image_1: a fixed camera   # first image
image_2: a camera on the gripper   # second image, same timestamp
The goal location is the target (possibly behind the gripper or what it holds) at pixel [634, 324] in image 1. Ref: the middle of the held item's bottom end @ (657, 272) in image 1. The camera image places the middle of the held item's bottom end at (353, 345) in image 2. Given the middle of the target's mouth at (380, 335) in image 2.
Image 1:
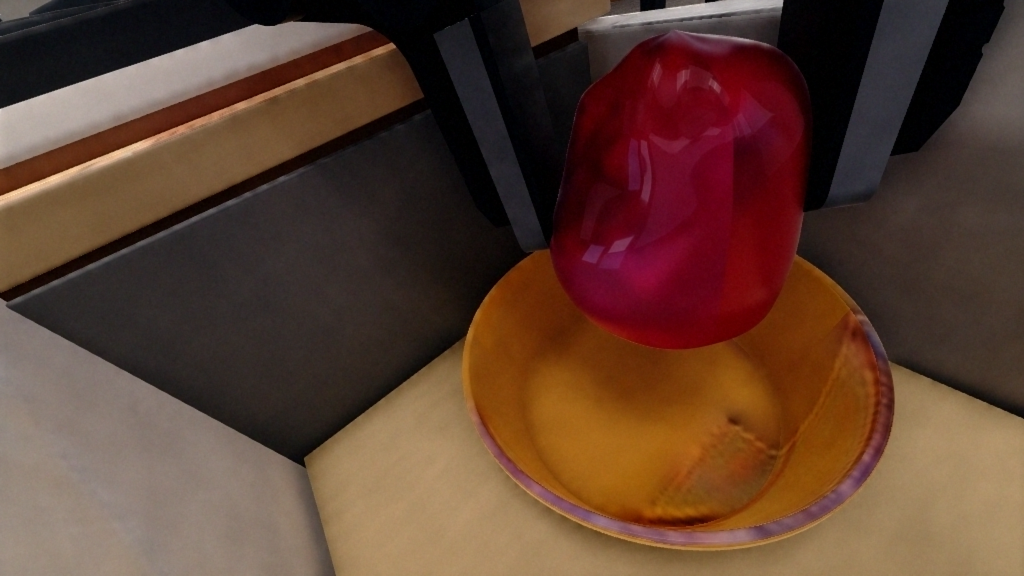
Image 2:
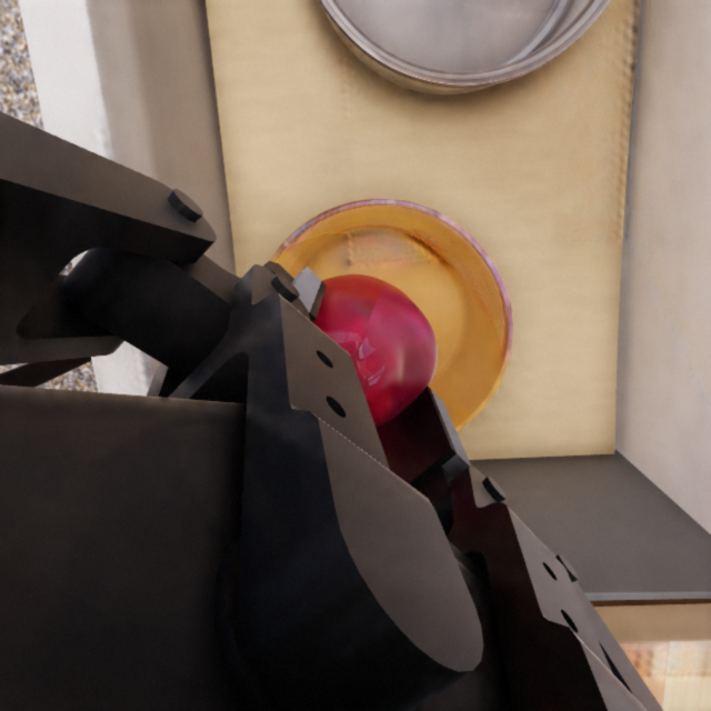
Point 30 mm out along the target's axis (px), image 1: (631, 211)
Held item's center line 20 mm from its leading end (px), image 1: (667, 184)
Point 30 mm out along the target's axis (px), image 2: (381, 360)
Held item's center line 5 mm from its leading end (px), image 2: (351, 349)
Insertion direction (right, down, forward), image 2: [0.04, -0.25, 0.97]
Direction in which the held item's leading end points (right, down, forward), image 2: [0.13, -0.25, 0.96]
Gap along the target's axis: 9.9 mm
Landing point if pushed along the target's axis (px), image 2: (355, 337)
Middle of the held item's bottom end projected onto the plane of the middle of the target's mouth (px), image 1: (656, 304)
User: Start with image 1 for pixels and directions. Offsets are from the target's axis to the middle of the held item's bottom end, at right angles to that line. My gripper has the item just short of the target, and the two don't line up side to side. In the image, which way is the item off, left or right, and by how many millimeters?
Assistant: Right, 4.7 mm
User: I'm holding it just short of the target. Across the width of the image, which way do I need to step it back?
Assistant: To the left.
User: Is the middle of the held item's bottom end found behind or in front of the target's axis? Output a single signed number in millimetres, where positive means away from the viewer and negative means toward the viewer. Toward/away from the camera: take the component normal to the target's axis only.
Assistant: 6.5
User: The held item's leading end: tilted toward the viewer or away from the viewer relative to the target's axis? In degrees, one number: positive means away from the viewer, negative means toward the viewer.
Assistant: -4
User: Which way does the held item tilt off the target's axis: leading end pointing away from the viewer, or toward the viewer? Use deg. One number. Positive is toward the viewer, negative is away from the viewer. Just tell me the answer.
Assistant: 4
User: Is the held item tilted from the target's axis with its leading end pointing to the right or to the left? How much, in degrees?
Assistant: 3° left
